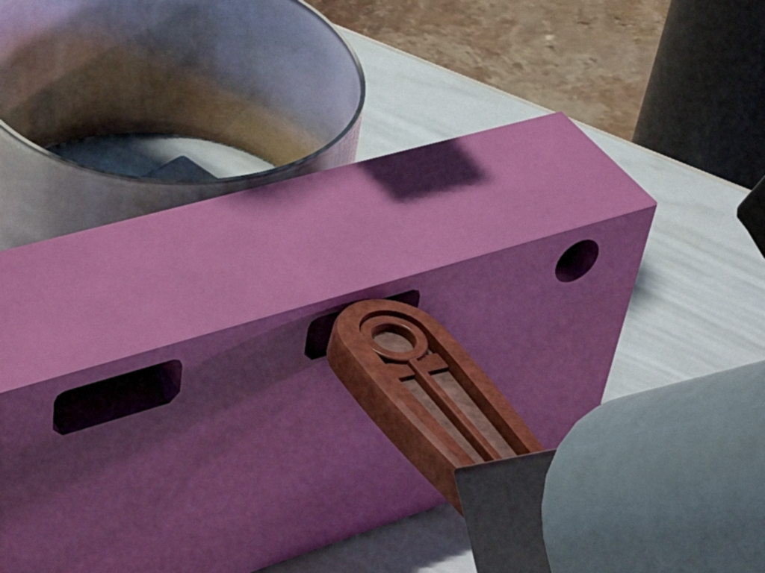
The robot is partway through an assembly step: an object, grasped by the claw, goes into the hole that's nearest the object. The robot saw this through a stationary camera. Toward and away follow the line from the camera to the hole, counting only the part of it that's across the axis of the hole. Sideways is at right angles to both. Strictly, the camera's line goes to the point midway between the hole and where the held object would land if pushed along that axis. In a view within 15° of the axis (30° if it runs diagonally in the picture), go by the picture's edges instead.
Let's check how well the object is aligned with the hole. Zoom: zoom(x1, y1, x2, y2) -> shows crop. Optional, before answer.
zoom(230, 210, 580, 560)
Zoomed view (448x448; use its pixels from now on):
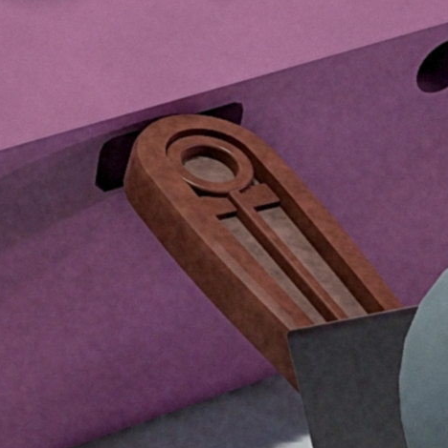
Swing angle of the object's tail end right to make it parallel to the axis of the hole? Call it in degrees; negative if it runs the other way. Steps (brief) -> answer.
Leading end at [164, 133]
50 mm back along its center line: [316, 311]
If it were straight, that would be at [315, 313]
The difference has a component of 2.4 px right
At about 5.93 px/mm, that's 2.4 / 5.93 = 0.4 mm
Its tail end leans asin(0.4 / 50) = 0° that way
Final answer: 0
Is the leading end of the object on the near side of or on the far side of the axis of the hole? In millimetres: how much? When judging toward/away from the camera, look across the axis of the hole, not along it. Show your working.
Leading end at [164, 133], hole at [169, 147]
Gap along the axis ≈ 0.2 mm
Pushed straight in, it lands at [163, 132]
Its miss has a component of 14.8 px to the near side
Scale that way ≈ 3.35 px/mm
Offset = 14.8 / 3.35 = 4.4 mm
Final answer: Near side, 4.4 mm
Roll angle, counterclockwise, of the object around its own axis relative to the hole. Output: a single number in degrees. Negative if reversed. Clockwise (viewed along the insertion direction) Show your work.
Across its leading end, its midline runs from [135, 139] to [192, 128]
Matched to the hole, that would run from [135, 142] to [193, 125]
So it's rolled about 7° clockwise
Final answer: -7
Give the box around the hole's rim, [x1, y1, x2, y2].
[95, 103, 242, 189]
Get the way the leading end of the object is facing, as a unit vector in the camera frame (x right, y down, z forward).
[-0.52, -0.59, 0.61]
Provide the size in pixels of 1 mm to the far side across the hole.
3.3
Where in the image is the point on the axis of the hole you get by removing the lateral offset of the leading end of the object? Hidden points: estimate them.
[170, 147]
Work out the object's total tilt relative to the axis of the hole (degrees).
0 degrees
